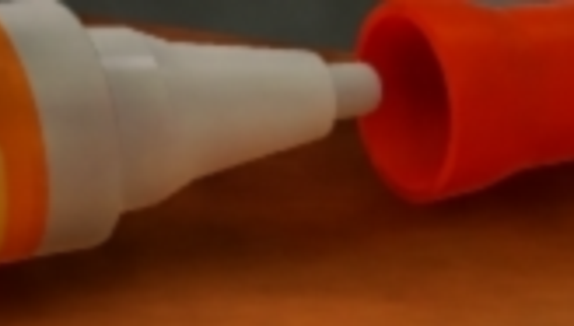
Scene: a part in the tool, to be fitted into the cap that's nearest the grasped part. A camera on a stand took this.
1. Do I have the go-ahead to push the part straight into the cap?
Yes. It's lined up and straight, so push it straight in.
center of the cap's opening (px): (403, 104)
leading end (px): (374, 86)
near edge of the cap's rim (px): (449, 98)
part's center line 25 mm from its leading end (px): (54, 127)
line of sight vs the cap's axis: 59 degrees
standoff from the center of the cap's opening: 3 mm
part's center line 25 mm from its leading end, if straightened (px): (53, 129)
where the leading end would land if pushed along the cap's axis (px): (403, 83)
